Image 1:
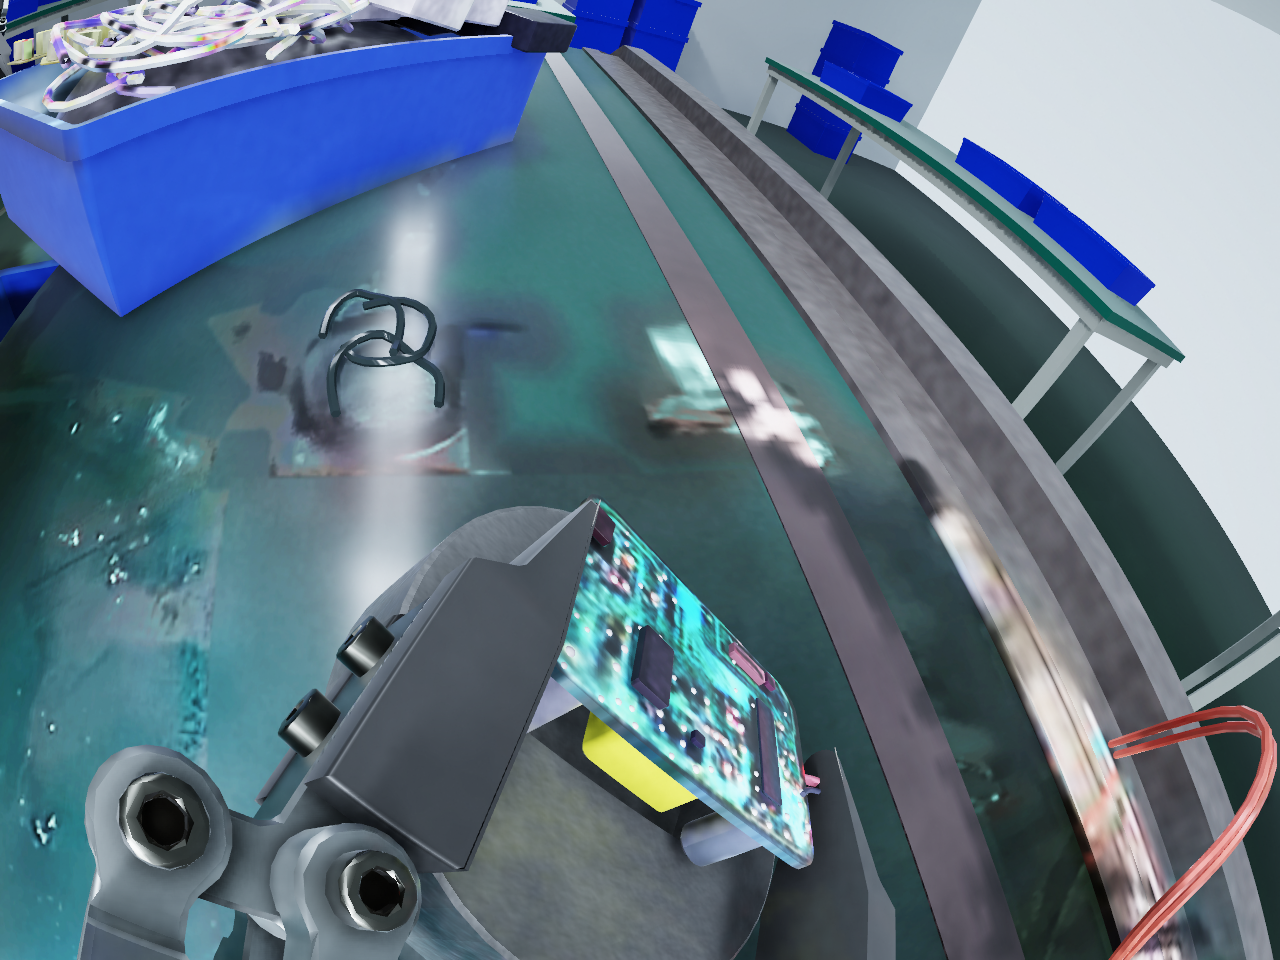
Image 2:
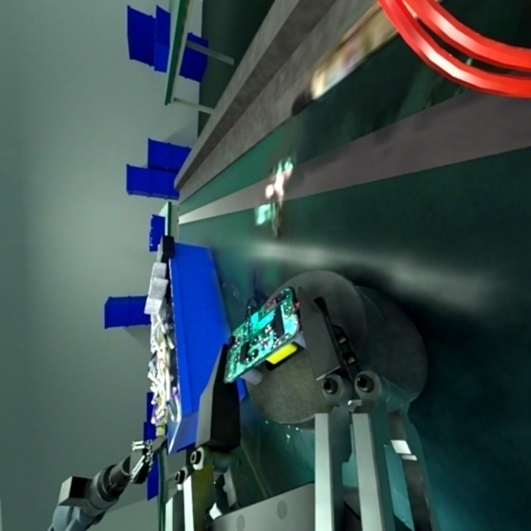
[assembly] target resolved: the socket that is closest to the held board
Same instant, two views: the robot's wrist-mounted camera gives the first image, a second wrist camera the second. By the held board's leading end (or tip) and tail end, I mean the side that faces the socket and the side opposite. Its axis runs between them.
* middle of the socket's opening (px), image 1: x=634, y=736
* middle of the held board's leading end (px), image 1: x=614, y=742
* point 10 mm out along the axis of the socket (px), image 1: x=674, y=721
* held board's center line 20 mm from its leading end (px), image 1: x=708, y=695
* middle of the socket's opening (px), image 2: x=293, y=334
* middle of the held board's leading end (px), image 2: x=282, y=349
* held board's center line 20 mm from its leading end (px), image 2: x=259, y=334
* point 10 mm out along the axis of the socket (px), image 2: x=283, y=328
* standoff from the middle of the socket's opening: 5.0 mm
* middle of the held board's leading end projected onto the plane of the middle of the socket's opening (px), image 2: x=287, y=351
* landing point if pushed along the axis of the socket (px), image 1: x=594, y=749

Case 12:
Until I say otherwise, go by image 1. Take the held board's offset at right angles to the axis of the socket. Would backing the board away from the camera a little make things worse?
No

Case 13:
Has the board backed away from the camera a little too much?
No

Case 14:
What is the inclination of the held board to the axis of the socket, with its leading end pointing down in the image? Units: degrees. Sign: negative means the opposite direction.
4

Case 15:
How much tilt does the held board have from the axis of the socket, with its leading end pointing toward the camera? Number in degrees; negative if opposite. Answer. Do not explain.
5

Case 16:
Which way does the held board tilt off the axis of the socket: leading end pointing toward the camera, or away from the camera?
toward
